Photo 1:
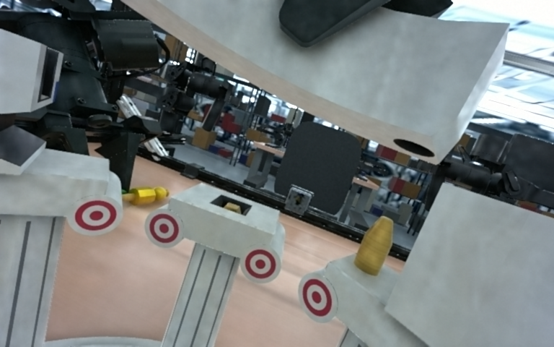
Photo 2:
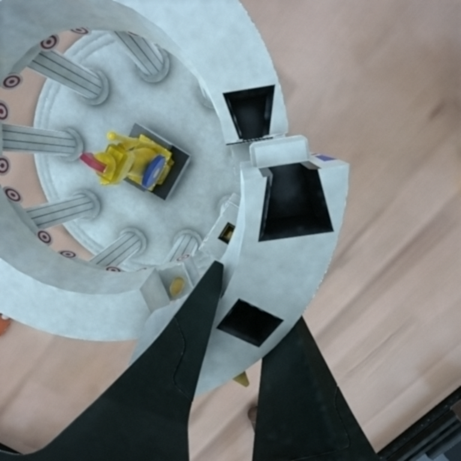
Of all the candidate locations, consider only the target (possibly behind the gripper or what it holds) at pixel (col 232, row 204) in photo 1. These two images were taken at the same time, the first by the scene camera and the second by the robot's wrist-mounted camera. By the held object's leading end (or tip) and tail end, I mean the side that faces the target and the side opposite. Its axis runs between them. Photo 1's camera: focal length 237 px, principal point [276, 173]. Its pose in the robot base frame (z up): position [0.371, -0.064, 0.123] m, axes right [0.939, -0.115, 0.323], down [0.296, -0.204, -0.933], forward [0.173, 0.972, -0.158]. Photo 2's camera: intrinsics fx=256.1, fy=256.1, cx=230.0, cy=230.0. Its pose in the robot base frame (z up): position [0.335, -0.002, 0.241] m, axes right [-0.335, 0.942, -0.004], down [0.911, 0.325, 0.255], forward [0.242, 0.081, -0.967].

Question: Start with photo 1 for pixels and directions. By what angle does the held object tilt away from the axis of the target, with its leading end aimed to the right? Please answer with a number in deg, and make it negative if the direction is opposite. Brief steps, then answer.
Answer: Leading end at [277, 82]
10 mm back along its center line: [293, 52]
If it were straight, that would be at [288, 49]
The difference has a component of 5.1 px to the right
At about 3.33 px/mm, that's 5.1 / 3.33 = 1.5 mm
Its tail end leans asin(1.5 / 10) = 9° that way, so its leading end points to the left
Answer: -9
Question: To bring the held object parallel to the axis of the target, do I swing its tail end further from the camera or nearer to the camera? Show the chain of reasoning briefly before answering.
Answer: If it were straight, the held object would be seen about 101° from end-on
It's seen about 105° from end-on
Its tail end leans 105 - 101 = 4° further from the camera, so its leading end points nearer to the camera
Answer: Nearer
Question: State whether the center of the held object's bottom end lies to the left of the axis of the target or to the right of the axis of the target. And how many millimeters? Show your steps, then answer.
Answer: Leading end at [277, 82], target at [232, 204]
Gap along the axis ≈ 41.3 mm
Pushed straight on, it lands at [238, 205]
Its miss has a component of 5.6 px to the right
Scale that way ≈ 3.03 px/mm
Offset = 5.6 / 3.03 = 1.8 mm
Answer: Right, 1.8 mm
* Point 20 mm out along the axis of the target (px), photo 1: [251, 146]
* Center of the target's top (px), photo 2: [231, 235]
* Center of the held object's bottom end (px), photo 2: [231, 265]
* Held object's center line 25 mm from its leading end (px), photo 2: [231, 304]
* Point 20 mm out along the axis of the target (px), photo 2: [231, 245]
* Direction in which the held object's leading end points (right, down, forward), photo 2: [0.00, -0.42, 0.91]
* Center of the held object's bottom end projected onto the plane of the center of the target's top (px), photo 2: [231, 238]
